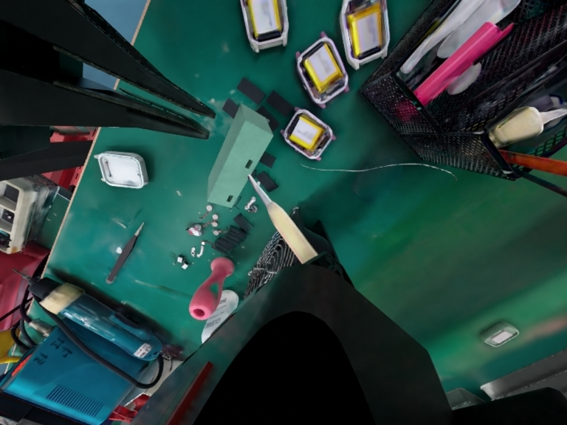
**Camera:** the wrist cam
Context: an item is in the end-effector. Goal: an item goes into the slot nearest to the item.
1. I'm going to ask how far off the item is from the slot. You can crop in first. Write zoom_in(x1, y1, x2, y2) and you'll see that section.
zoom_in(200, 130, 300, 230)
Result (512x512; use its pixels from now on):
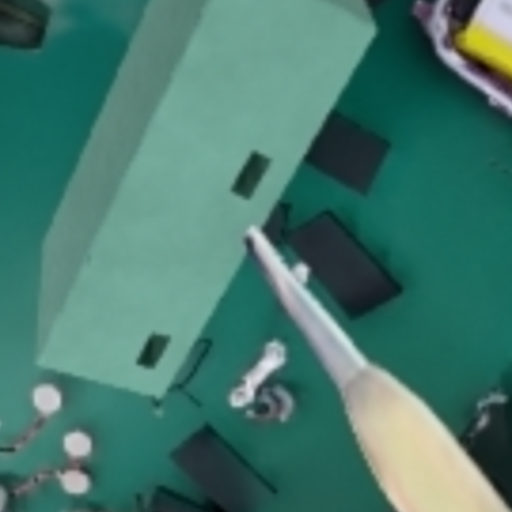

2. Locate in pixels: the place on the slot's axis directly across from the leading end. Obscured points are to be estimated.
(254, 193)

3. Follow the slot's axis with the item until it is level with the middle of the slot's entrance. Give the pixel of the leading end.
(245, 215)

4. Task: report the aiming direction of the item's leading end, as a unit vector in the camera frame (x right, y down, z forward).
[-0.54, -0.71, 0.44]

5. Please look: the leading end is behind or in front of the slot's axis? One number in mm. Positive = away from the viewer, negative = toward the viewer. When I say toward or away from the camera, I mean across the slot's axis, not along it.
6.4

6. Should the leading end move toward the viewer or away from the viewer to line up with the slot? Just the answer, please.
toward

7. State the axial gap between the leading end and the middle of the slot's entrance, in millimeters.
4.6 mm

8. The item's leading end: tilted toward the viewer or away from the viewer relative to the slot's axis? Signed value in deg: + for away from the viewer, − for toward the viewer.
-11.7

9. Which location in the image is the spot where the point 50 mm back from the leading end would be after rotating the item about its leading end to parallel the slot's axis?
(298, 494)

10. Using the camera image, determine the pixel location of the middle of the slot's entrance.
(250, 175)

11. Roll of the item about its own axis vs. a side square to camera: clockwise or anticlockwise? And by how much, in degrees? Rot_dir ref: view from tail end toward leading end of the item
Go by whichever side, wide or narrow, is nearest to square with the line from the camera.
Unclear from this view: somewhere between 8.0° anticlockwise and 35.0° anticlockwise. I'd look again from closer, or from another side.

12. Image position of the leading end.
(248, 233)

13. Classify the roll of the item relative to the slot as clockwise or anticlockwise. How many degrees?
Unclear from this view: probably between 21.0° clockwise and 7.0° anticlockwise. I'd look again from closer, or from another side.

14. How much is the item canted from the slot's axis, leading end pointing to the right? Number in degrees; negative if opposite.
-19.4
